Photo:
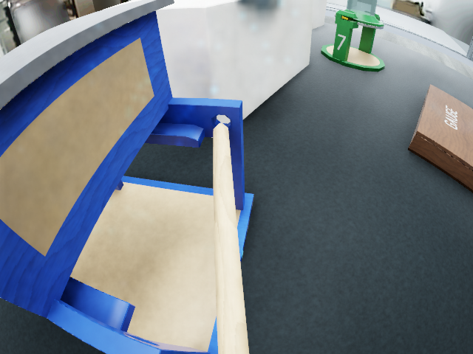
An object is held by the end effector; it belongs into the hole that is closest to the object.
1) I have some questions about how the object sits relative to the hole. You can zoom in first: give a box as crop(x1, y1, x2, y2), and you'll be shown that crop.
crop(150, 90, 250, 190)
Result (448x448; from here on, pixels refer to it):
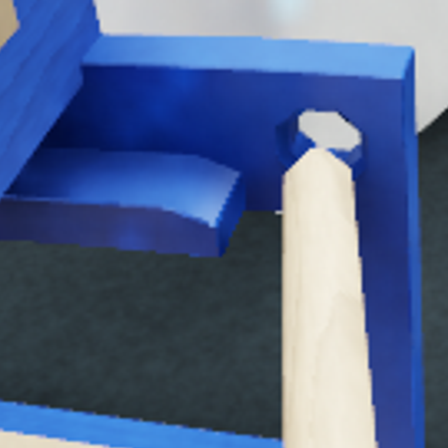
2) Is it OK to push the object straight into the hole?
Not yet. Tilt the object's tail end 12° to the left and 11° further from the camera, pivoting on its leading end. Then guide it straight in.
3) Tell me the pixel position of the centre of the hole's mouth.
[321, 147]
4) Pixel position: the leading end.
[317, 158]
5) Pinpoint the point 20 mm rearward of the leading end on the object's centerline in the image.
[321, 250]
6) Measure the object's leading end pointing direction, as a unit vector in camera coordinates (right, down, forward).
[-0.07, -0.68, 0.73]
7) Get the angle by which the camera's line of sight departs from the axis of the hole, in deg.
39
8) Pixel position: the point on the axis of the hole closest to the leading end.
[317, 156]
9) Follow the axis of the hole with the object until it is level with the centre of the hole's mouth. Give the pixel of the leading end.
[321, 148]
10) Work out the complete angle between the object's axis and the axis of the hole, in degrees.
16
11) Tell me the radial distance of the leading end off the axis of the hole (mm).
0.3
